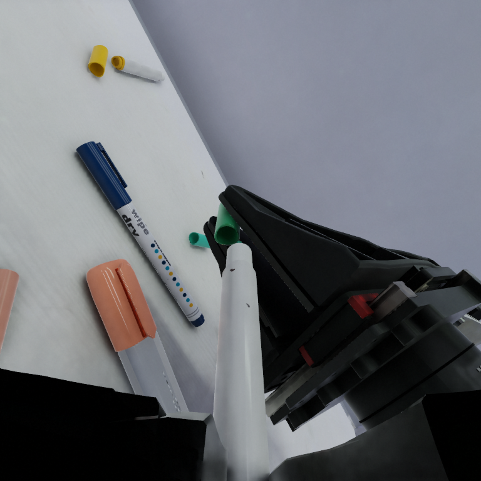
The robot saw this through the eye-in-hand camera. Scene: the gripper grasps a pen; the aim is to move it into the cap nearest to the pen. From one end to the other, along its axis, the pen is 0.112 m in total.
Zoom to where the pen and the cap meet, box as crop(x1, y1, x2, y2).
crop(180, 170, 320, 310)
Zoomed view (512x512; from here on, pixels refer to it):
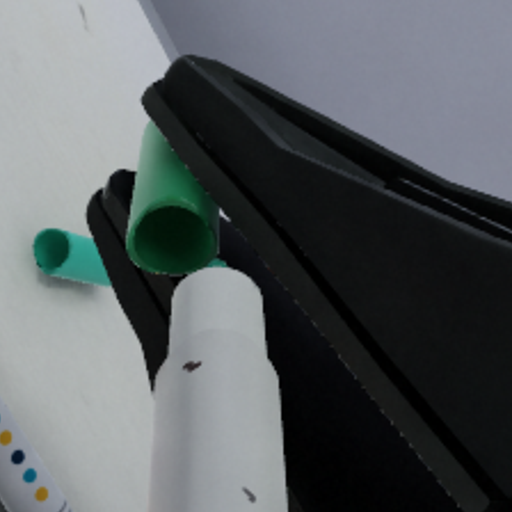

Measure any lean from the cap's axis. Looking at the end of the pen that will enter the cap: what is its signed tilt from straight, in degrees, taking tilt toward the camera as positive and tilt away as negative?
5°

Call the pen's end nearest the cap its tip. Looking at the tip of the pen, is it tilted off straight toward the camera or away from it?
Toward

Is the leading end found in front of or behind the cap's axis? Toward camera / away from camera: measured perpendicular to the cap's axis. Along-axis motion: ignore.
in front

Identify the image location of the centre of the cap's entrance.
x=172, y=240

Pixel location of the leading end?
x=217, y=262

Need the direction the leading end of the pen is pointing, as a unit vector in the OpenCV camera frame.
[-0.01, -0.60, 0.80]

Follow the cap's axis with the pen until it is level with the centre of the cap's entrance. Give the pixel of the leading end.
x=217, y=179
